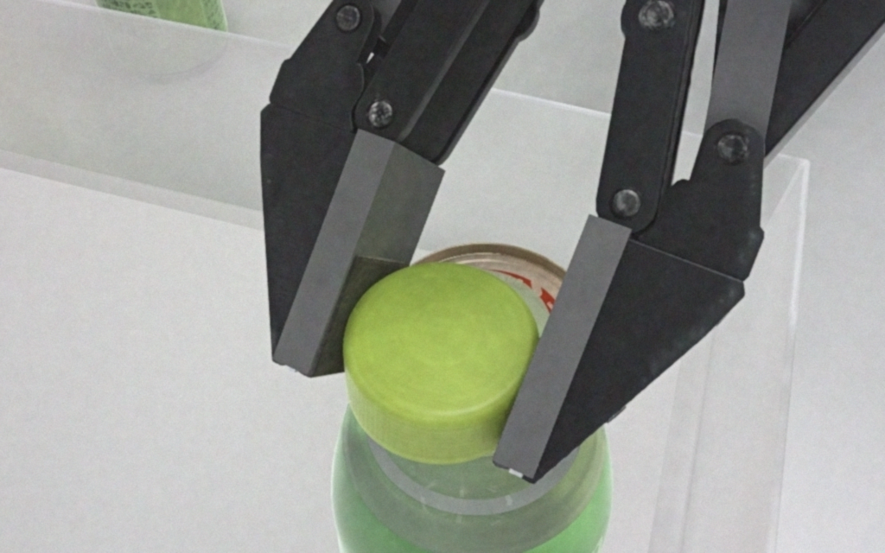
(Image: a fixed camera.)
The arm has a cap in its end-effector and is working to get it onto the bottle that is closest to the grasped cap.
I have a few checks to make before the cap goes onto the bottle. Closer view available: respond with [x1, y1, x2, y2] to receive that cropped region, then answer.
[90, 53, 590, 553]
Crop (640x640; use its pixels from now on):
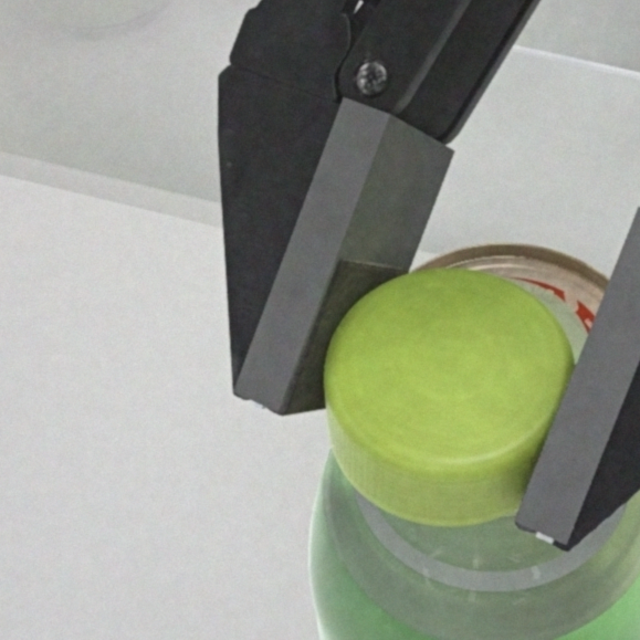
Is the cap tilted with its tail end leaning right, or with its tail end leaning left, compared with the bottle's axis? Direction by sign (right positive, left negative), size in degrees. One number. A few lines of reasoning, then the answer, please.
Leading end at (449, 416)
10 mm back along its center line: (450, 371)
If it were straight, that would be at (448, 370)
The difference has a component of 1.5 px right
At about 8.55 px/mm, that's 1.5 / 8.55 = 0.2 mm
Its tail end leans asin(0.2 / 10) = 1° that way, so its leading end points left
Answer: +1
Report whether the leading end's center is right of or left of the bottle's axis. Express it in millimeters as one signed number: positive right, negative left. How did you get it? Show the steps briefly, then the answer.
Leading end at (449, 416), bottle at (495, 351)
Gap along the axis ≈ 4.6 mm
Pushed straight on, it lands at (449, 436)
Its miss has a component of 44.4 px left
Scale that way ≈ 7.68 px/mm
Offset = 44.4 / 7.68 = 5.8 mm
Answer: -5.8
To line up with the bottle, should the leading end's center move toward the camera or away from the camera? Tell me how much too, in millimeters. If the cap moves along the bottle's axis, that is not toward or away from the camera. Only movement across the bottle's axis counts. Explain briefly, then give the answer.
Leading end at (449, 416), bottle at (495, 351)
Gap along the axis ≈ 4.6 mm
Pushed straight on, it lands at (449, 436)
Its miss has a component of 85.6 px toward the camera
Scale that way ≈ 6.45 px/mm
Offset = 85.6 / 6.45 = 13.3 mm
Answer: Away, 13.3 mm
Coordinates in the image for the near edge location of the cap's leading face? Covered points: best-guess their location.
(445, 527)
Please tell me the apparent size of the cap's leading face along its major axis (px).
243 px
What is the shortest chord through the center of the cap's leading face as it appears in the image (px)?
207 px
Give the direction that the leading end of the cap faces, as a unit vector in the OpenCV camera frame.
[-0.01, 0.62, 0.79]
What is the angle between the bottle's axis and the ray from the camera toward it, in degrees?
35 degrees
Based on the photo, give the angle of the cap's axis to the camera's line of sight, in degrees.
32 degrees
